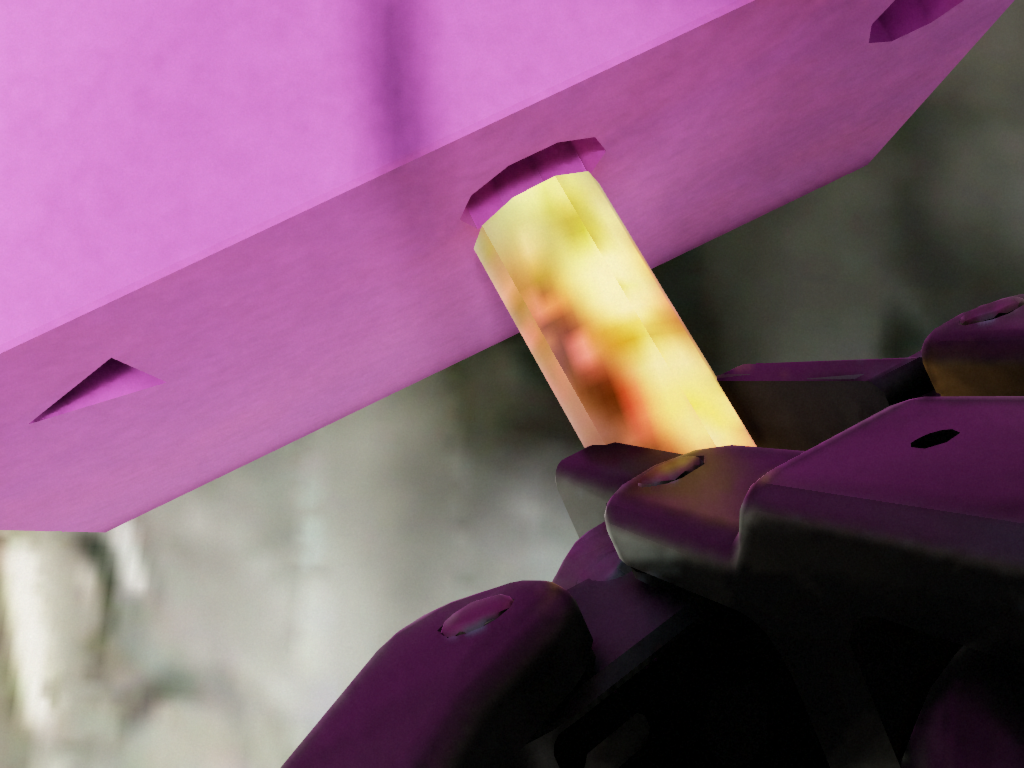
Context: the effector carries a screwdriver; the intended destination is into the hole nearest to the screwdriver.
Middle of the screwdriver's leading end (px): [535, 214]
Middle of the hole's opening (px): [533, 185]
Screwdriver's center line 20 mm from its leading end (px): [613, 348]
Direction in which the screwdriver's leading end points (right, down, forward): [-0.47, -0.86, 0.21]
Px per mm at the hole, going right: 8.3
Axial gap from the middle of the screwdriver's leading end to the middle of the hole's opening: 2.0 mm
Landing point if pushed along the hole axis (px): [528, 200]
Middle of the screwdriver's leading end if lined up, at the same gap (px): [540, 199]
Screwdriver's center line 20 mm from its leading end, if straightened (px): [607, 353]
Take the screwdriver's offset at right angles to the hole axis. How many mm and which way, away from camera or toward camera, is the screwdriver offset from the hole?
4.4 mm away from the camera.
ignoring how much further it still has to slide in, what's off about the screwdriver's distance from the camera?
it's too far
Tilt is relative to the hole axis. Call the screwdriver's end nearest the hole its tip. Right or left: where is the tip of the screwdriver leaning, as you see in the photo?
left
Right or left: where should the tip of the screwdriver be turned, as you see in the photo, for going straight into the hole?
right
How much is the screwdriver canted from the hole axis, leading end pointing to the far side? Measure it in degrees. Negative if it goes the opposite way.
3
